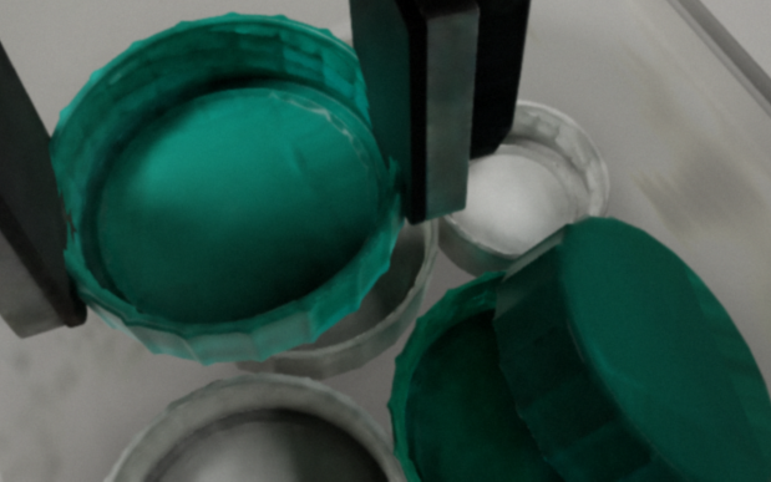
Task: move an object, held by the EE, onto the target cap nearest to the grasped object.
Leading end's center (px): (240, 207)
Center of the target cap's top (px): (302, 222)
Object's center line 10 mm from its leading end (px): (227, 164)
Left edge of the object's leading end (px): (70, 236)
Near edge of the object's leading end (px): (257, 367)
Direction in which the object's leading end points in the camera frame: [0.00, 0.58, 0.81]
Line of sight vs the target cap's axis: 27°
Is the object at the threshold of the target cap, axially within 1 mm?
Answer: No
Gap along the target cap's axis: 20.6 mm
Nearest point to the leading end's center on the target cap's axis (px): (296, 148)
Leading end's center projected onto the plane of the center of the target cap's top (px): (253, 276)
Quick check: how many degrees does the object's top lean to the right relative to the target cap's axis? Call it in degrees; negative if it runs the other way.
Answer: -3
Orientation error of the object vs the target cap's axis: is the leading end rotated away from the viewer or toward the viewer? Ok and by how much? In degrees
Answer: Toward, 2°
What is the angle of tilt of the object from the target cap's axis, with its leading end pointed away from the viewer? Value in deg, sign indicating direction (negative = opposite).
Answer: -2
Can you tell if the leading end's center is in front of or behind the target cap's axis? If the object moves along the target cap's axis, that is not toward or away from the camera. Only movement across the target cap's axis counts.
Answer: In front
